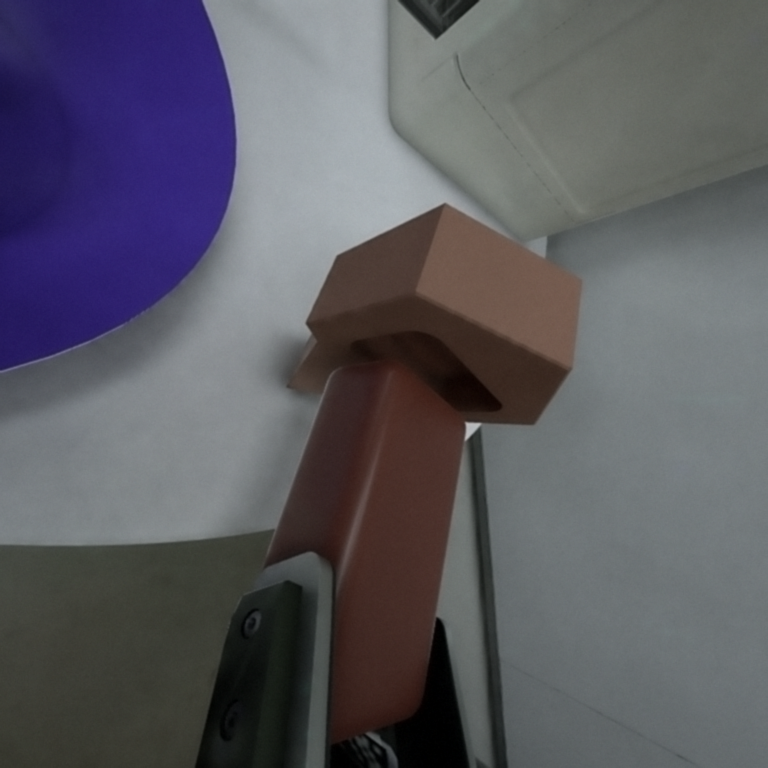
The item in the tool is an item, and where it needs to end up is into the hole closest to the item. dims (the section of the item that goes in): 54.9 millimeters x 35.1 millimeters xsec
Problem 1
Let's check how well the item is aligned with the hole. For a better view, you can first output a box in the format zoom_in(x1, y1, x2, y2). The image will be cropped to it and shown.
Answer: zoom_in(230, 210, 690, 670)
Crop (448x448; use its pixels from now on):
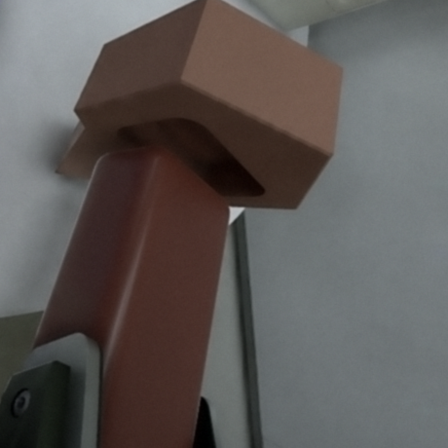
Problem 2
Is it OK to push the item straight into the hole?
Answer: No. Swing the item's tail end 3° left, pivoting on its leading end. Turn it 2° counterclockwise, as seen from its tail end. Move the item 8 mm right and 4 mm closer to the camera. Then slide it straight in.
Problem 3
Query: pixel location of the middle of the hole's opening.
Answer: (193, 164)
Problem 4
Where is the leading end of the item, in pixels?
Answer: (170, 175)
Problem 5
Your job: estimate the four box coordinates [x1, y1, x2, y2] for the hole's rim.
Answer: [107, 113, 272, 197]
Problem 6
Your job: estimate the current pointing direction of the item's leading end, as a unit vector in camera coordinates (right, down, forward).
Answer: [0.25, -0.89, 0.38]
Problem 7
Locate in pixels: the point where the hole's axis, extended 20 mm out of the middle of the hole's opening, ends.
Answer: (179, 211)
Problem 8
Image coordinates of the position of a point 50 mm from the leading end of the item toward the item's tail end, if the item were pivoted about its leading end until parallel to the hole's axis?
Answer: (130, 302)
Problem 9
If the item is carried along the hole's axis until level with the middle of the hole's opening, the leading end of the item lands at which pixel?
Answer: (173, 163)
